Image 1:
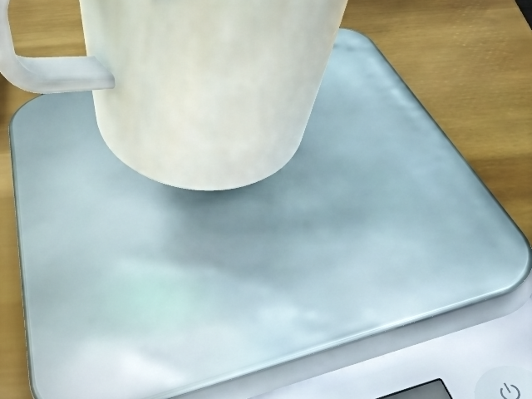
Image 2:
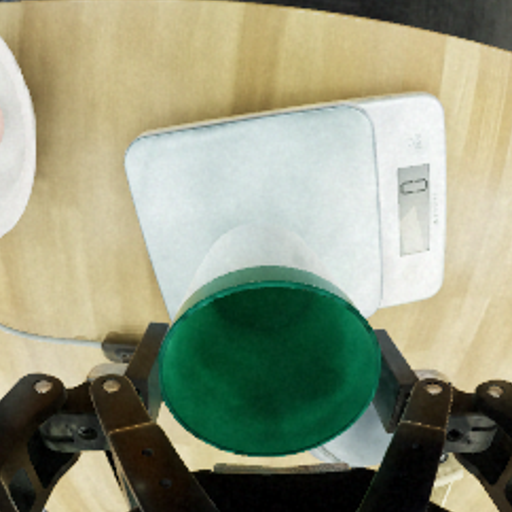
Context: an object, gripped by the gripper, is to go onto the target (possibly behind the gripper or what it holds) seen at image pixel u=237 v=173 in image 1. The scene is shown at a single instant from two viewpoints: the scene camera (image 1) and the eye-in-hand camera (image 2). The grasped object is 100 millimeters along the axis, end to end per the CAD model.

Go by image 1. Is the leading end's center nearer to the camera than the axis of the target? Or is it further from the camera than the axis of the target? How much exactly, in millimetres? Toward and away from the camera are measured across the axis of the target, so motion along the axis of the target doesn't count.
0 mm
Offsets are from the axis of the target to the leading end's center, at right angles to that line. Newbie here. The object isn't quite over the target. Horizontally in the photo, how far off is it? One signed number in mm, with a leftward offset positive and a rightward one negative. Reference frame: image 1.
+9 mm
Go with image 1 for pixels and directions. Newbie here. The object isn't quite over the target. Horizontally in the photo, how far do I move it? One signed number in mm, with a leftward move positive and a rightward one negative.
-9 mm
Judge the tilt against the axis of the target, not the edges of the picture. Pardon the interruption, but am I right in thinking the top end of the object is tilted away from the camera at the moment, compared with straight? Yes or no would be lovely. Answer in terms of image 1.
No
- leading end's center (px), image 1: [201, 118]
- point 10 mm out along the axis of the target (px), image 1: [235, 151]
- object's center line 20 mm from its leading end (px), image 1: [206, 67]
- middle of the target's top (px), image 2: [260, 241]
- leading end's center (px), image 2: [259, 277]
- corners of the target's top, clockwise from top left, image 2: [116, 141], [371, 101], [383, 317], [177, 341]
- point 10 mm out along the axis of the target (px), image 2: [260, 249]
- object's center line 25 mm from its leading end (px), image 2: [261, 294]
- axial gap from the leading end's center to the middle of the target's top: 26 mm
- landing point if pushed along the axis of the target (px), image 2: [261, 254]
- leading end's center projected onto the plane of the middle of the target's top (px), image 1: [211, 178]
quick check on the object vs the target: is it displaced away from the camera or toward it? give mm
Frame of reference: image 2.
away from the camera, 9 mm
